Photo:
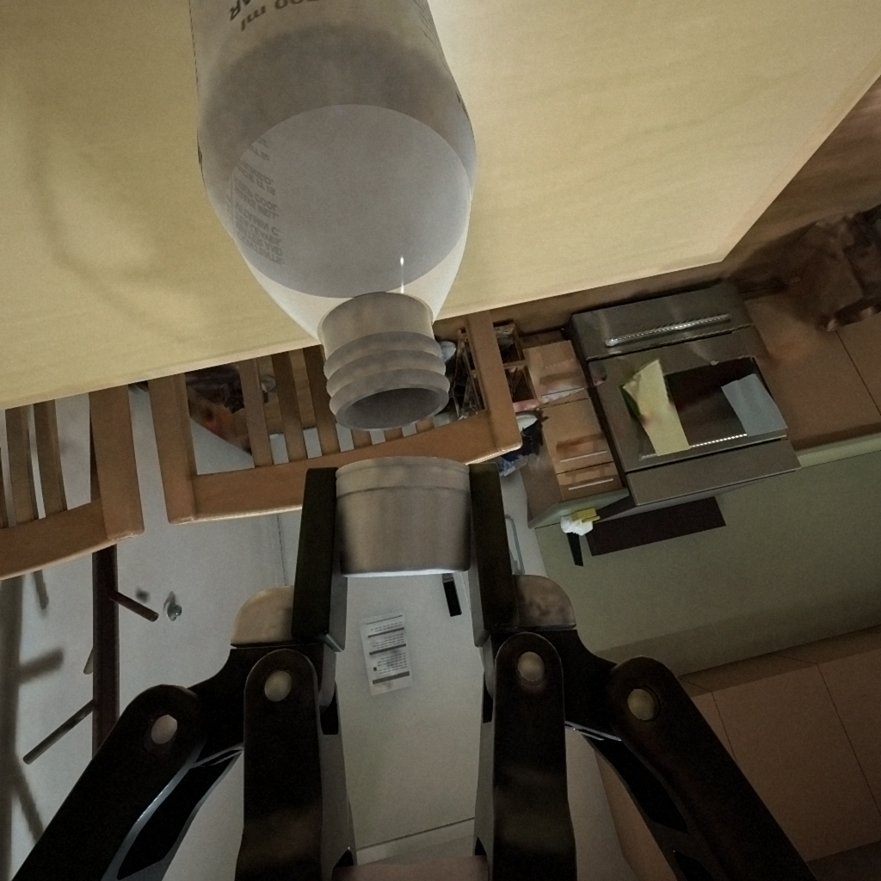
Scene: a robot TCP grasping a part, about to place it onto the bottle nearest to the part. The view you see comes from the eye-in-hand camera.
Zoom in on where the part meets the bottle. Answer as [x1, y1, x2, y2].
[190, 270, 520, 600]
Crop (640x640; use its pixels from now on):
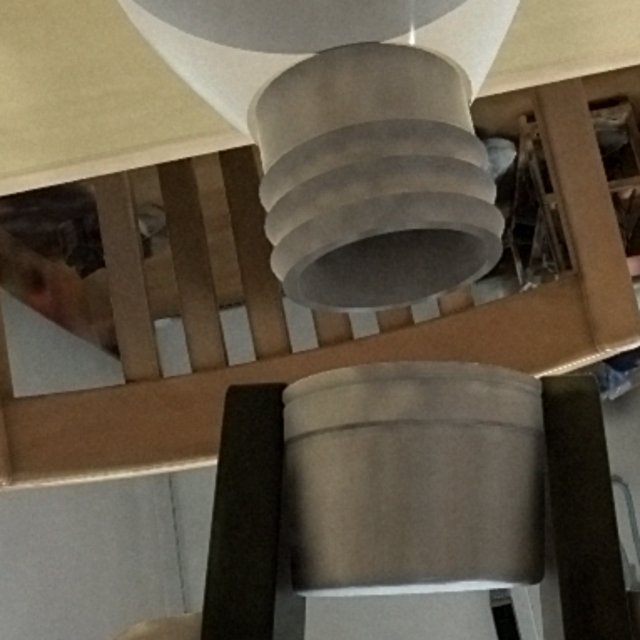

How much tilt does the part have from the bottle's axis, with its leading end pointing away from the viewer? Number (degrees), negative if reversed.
0

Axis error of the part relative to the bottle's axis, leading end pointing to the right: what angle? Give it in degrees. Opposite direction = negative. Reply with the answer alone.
10

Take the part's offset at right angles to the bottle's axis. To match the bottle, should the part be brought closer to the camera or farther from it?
Closer
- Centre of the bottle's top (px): (394, 271)
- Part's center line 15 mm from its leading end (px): (418, 518)
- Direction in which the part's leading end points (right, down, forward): [-0.05, -0.95, 0.30]
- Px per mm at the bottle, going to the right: 8.9
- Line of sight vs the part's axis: 76 degrees
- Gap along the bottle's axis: 11 mm
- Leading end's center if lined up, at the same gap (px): (413, 364)
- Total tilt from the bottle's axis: 10 degrees
